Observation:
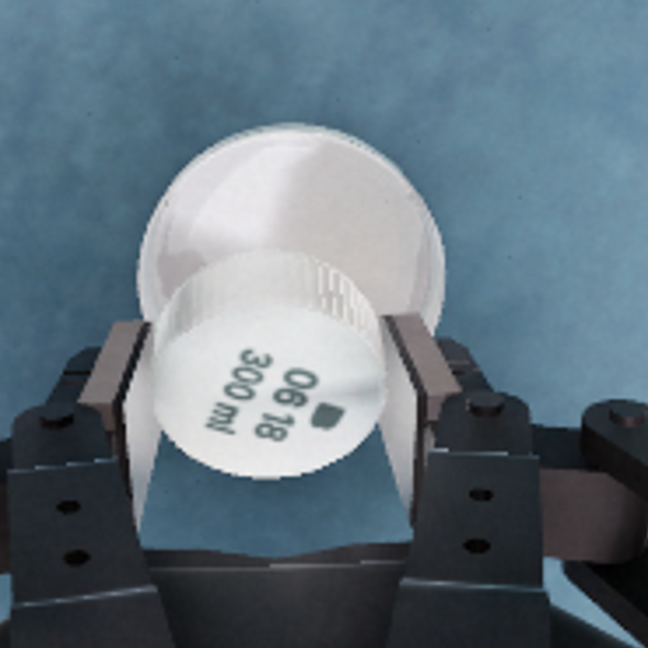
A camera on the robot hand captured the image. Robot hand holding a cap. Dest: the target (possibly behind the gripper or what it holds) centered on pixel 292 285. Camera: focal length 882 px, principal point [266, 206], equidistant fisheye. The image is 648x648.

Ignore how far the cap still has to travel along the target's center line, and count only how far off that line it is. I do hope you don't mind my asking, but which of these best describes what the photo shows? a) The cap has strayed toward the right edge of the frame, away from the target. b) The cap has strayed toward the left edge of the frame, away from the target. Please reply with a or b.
b
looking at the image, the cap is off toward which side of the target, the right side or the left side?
the left side
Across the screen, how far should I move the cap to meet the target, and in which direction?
5 mm to the right
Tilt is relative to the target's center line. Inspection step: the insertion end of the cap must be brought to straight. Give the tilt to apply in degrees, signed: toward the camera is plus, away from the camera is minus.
-16.0°
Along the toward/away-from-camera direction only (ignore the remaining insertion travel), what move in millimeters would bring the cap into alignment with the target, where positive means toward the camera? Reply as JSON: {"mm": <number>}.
{"mm": 6}
